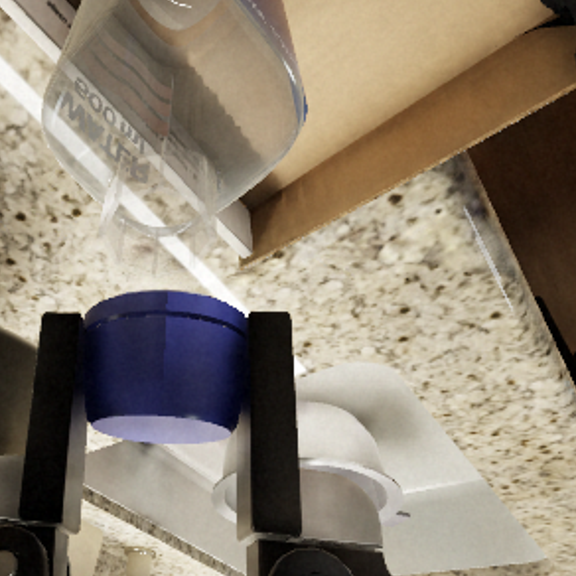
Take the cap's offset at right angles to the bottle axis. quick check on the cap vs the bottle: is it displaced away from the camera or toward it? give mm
away from the camera, 1 mm
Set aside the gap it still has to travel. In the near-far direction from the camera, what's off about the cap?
It's too far from the camera.
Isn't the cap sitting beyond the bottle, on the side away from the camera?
Yes
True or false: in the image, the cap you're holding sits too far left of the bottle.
False
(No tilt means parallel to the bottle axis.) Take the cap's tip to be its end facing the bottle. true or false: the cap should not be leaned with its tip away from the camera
false
